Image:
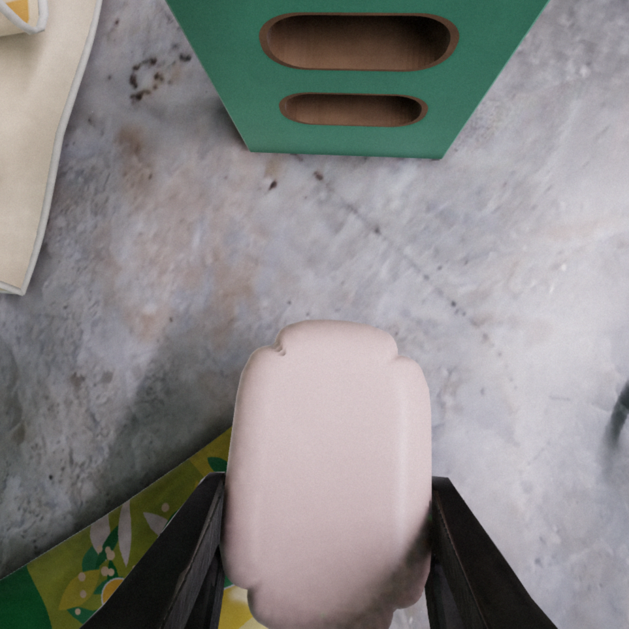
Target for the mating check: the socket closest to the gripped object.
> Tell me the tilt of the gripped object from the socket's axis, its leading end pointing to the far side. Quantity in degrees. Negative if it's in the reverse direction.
+18
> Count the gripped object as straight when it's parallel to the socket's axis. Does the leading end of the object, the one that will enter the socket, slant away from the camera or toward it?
away
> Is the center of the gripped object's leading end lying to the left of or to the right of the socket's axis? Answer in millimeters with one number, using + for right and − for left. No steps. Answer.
-0.3
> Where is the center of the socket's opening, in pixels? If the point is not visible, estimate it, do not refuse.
[356, 44]
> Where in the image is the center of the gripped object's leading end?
[336, 322]
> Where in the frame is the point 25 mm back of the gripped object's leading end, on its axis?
[329, 435]
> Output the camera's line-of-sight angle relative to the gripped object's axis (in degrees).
74
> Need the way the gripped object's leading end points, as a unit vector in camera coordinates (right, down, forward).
[0.09, -0.94, 0.33]
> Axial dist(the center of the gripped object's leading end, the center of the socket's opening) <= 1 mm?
No
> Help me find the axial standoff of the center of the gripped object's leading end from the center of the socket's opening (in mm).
65.5
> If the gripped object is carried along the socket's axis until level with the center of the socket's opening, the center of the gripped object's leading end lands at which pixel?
[354, 45]
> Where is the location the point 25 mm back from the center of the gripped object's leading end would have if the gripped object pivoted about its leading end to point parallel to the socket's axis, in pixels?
[329, 431]
